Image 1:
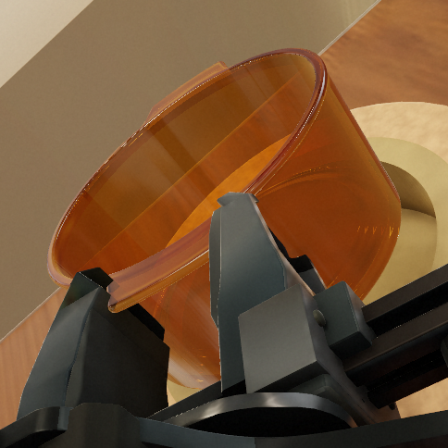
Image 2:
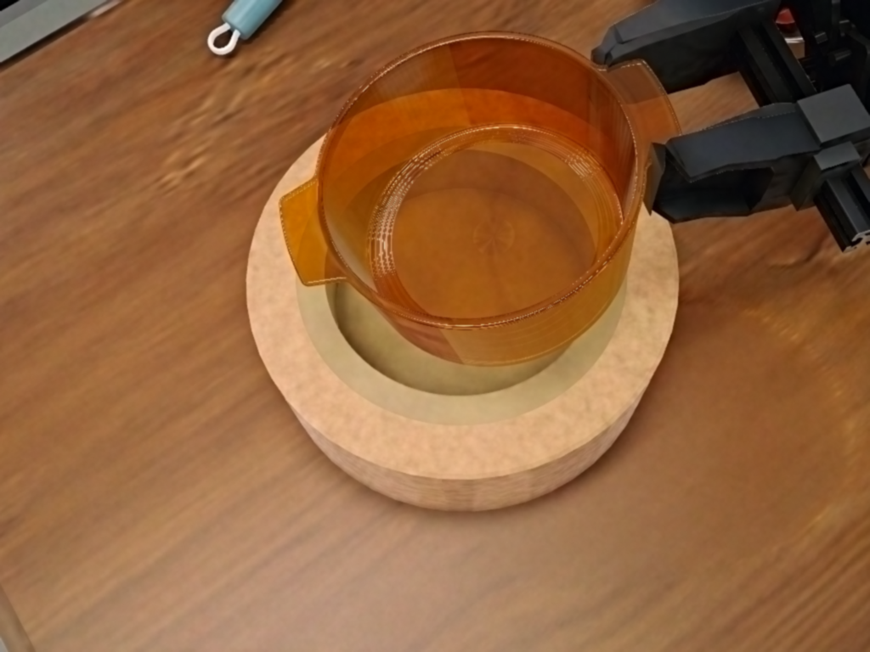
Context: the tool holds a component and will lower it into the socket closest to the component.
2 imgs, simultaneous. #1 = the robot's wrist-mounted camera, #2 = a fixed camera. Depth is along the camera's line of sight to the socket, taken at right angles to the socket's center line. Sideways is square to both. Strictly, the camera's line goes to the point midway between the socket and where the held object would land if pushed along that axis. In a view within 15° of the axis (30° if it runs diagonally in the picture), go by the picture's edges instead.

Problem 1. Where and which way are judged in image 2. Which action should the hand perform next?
Swing the component's back end 8° right, pivoting on its bottom. Move the component 10.4 mm left and 1.2 mm closer to the camera. Then slide it straight in.
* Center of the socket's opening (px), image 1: x=297, y=270
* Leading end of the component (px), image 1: x=267, y=268
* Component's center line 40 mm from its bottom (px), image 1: x=177, y=159
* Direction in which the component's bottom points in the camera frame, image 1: [0.60, 0.72, 0.35]
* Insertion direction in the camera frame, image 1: [0.61, 0.63, 0.47]
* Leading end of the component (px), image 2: x=494, y=239
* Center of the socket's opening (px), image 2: x=460, y=265
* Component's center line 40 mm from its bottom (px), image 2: x=474, y=170
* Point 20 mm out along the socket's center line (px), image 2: x=458, y=234
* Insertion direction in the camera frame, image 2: [0.05, 0.38, 0.92]
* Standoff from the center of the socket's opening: 14.5 mm
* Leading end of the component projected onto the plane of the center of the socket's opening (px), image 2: x=494, y=261
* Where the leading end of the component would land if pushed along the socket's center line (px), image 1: x=297, y=298
